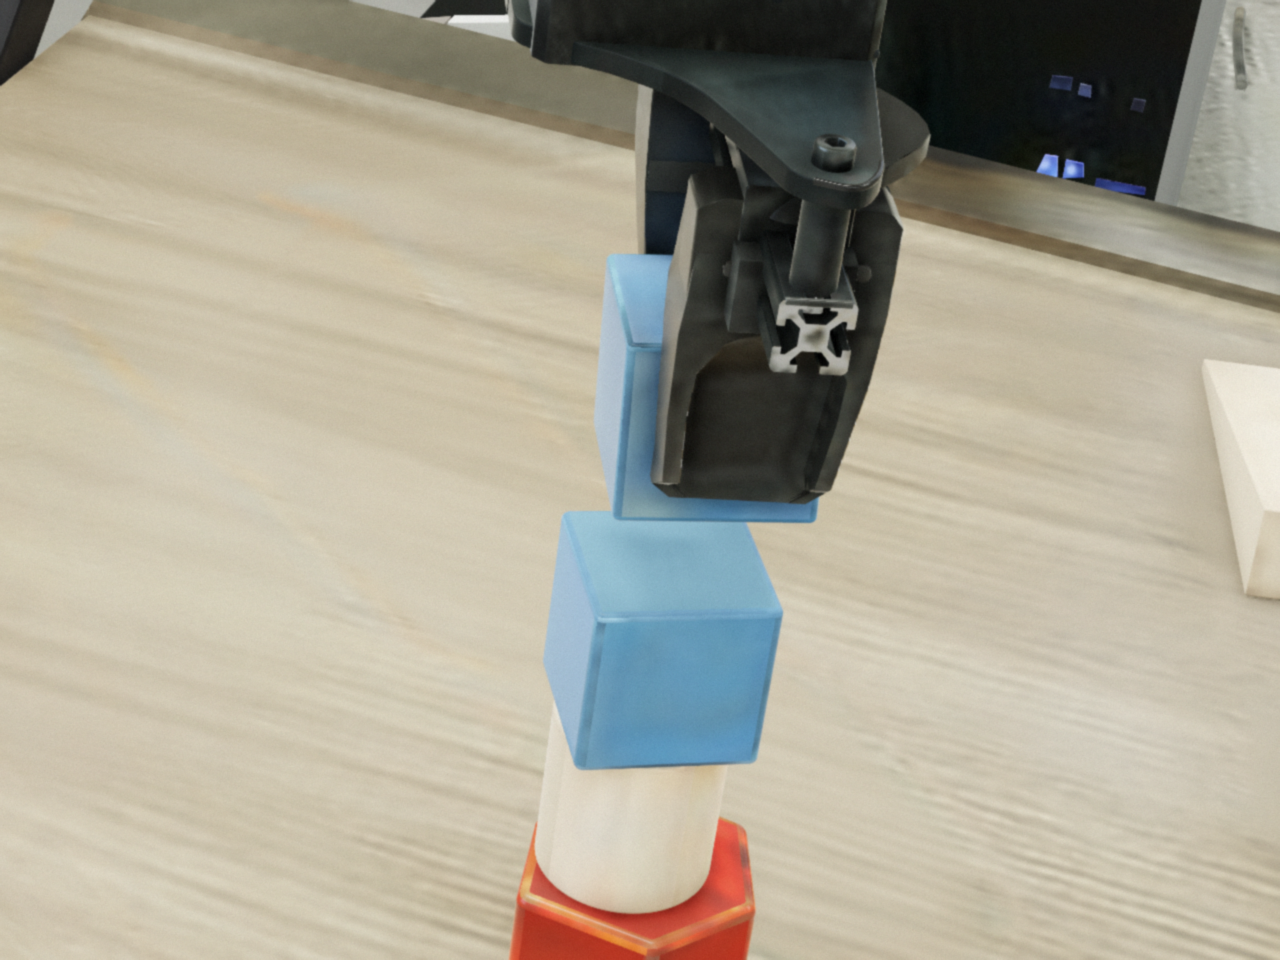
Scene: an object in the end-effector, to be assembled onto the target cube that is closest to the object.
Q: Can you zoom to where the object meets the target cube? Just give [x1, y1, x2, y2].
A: [400, 380, 880, 860]
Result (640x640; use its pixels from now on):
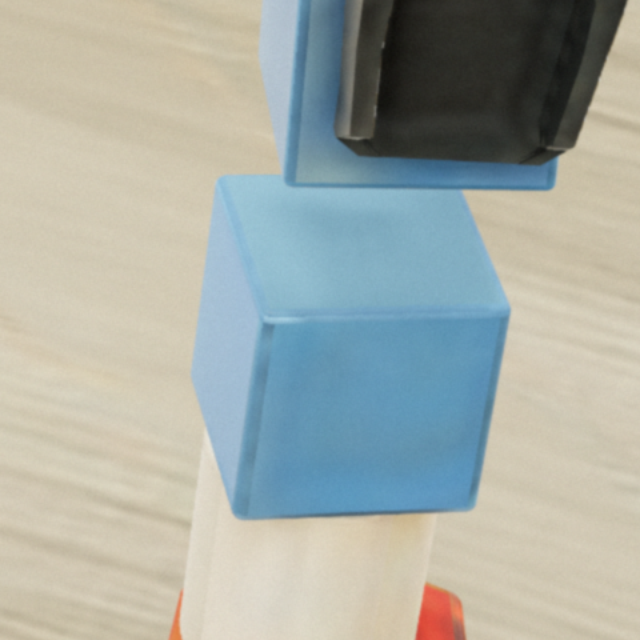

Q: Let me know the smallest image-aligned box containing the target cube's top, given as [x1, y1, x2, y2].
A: [212, 166, 516, 316]

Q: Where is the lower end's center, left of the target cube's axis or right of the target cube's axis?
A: right

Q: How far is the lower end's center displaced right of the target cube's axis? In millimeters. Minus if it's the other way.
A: +2.6

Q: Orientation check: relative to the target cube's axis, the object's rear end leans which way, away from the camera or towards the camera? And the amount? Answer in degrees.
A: 3° away

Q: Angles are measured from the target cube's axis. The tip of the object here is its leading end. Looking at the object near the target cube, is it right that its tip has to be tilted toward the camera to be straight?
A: No

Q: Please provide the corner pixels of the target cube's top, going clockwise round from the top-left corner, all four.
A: (212, 170), (456, 166), (516, 309), (261, 316)

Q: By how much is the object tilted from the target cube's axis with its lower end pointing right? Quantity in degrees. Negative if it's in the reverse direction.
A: +3

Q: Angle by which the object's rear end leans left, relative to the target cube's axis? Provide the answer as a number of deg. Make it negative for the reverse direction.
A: +3

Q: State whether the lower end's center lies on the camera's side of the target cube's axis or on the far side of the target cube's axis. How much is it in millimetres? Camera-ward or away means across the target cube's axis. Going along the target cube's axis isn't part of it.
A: 3.2 mm to the camera's side

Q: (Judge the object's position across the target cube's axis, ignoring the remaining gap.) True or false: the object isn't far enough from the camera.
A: True

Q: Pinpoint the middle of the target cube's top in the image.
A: (362, 239)

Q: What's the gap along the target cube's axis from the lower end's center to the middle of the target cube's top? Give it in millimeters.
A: 18.5 mm

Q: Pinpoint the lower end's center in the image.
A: (403, 123)

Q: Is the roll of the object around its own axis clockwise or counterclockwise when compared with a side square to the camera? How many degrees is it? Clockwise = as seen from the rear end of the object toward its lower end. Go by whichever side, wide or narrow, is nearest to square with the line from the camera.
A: 10° counterclockwise

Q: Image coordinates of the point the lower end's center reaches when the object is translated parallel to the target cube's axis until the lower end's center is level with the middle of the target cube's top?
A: (381, 258)

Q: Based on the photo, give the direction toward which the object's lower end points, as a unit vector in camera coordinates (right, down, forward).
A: [-0.08, 0.86, 0.50]

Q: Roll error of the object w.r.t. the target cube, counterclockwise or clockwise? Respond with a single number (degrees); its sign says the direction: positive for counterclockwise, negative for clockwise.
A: -7

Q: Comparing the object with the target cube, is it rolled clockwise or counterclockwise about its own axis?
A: clockwise
